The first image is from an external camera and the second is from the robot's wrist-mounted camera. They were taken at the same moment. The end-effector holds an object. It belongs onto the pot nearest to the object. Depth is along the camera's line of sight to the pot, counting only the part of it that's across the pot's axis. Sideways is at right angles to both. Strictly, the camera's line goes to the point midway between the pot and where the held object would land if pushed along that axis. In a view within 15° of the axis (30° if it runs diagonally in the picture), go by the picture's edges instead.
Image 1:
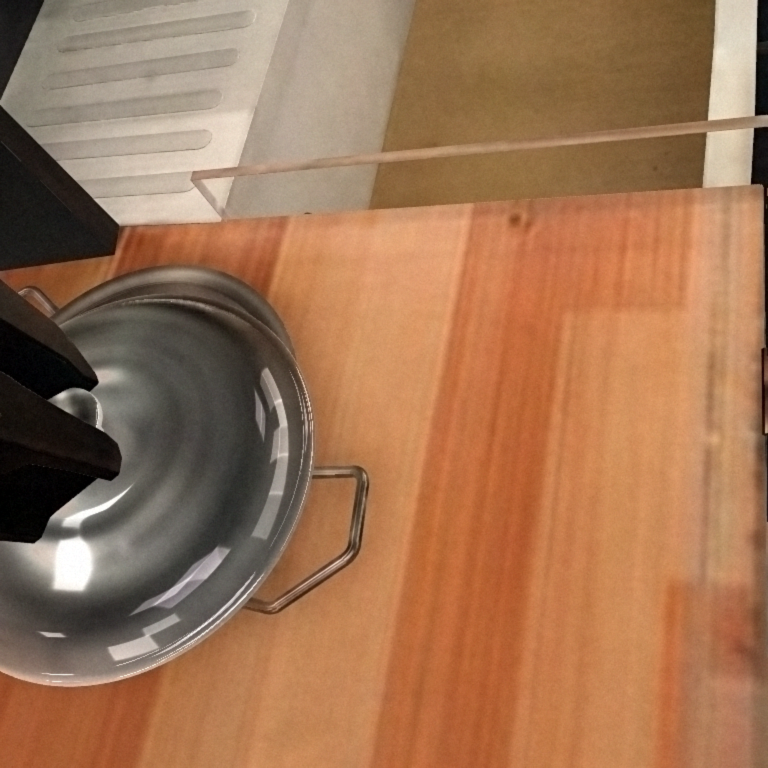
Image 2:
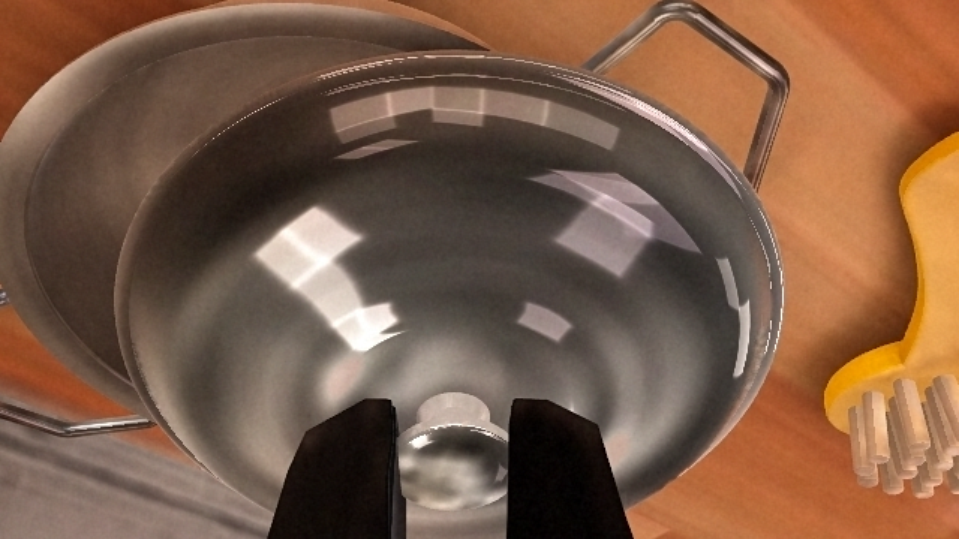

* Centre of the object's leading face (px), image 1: [116, 468]
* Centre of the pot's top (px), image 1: [120, 429]
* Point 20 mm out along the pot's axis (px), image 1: [68, 395]
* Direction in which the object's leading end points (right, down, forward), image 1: [0.23, 0.48, 0.84]
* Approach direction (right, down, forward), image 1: [0.33, 0.42, 0.84]
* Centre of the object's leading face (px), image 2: [453, 345]
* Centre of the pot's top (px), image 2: [323, 285]
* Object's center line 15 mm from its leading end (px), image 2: [455, 426]
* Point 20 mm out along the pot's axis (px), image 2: [312, 393]
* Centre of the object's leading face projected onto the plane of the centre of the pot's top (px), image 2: [452, 278]
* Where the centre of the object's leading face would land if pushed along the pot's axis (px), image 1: [148, 487]
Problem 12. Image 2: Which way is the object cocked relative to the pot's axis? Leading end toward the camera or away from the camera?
Away
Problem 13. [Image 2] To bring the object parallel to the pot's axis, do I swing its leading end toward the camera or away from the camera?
Toward
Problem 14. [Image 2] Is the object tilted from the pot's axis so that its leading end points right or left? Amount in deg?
0°
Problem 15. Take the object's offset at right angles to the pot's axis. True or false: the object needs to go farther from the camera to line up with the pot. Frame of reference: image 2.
True
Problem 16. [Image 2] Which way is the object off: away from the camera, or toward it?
toward
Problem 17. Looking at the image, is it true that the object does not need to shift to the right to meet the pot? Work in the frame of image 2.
Yes
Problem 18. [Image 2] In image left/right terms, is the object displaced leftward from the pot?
No
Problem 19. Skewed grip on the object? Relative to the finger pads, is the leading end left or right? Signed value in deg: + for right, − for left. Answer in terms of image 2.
-2
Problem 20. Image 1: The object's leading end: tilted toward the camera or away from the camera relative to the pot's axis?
Away
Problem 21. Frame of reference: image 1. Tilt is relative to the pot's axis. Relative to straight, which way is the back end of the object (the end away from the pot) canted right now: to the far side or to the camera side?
Camera side
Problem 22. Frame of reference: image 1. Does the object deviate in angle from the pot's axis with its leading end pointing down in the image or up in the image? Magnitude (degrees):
6° down
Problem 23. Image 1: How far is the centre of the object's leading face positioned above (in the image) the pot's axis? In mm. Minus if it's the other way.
-8.2
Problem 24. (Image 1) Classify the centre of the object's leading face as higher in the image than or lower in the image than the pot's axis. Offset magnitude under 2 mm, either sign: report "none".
Lower
